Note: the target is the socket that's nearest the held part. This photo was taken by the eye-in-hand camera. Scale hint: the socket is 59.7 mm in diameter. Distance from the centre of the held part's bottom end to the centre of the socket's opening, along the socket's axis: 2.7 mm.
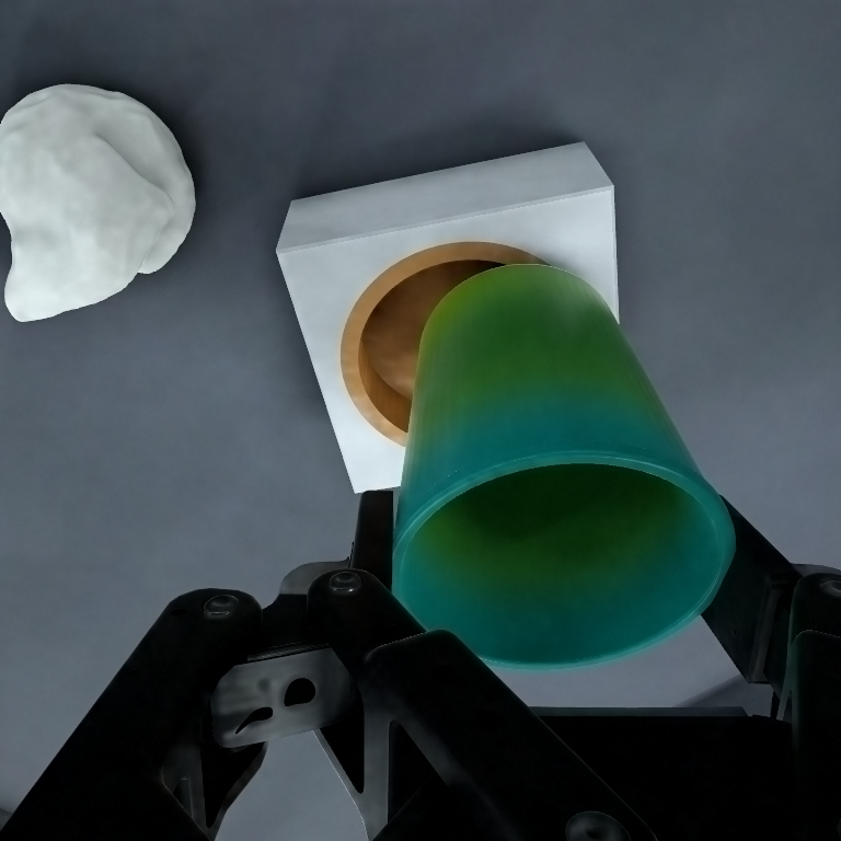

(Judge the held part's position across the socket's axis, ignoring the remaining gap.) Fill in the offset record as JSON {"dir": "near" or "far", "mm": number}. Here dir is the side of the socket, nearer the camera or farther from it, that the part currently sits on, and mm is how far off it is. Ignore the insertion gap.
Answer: {"dir": "near", "mm": 3}

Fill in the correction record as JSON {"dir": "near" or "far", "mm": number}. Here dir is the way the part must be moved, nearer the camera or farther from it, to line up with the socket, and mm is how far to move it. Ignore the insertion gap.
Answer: {"dir": "far", "mm": 3}

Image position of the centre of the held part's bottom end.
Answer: (516, 346)

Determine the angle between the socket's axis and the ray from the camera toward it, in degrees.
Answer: 32°

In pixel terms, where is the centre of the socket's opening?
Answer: (466, 360)

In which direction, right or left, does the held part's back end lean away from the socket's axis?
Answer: left

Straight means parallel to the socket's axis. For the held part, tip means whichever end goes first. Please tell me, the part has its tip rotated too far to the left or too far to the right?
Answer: Too far to the right.

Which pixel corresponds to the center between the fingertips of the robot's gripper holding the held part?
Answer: (534, 517)

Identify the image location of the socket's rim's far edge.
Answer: (484, 444)

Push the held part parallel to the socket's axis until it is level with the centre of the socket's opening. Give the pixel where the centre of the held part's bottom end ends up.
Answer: (515, 341)

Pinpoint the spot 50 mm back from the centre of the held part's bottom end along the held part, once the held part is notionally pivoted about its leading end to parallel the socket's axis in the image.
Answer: (545, 465)

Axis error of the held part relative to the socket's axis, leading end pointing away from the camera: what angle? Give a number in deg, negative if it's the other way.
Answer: -5
